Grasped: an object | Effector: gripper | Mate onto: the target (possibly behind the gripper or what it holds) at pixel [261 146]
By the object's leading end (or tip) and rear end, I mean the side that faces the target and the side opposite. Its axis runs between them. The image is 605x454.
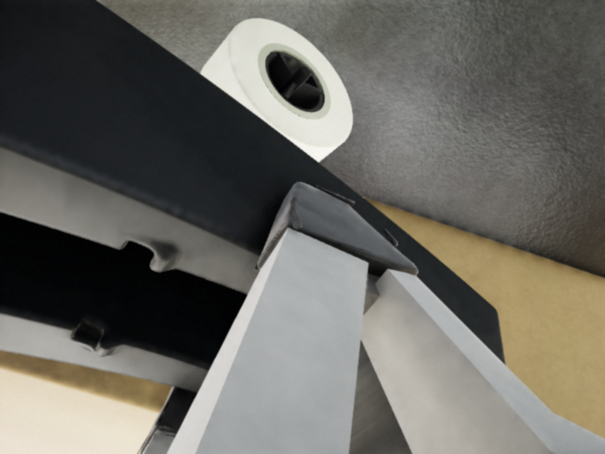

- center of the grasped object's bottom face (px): (233, 204)
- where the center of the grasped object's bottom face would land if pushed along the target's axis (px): (261, 124)
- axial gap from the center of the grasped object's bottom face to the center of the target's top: 0.0324 m
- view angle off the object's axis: 37°

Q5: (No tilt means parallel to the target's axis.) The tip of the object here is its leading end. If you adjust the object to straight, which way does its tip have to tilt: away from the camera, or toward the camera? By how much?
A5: Toward the camera, 13 degrees
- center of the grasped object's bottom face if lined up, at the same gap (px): (234, 226)

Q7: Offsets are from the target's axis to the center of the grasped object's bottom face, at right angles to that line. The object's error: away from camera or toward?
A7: Toward the camera.

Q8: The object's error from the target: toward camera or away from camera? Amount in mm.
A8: Toward camera, 8.4 mm.
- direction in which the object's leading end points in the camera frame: [0.15, -0.58, 0.80]
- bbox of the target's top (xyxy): [225, 115, 297, 175]
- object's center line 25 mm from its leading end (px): (205, 266)
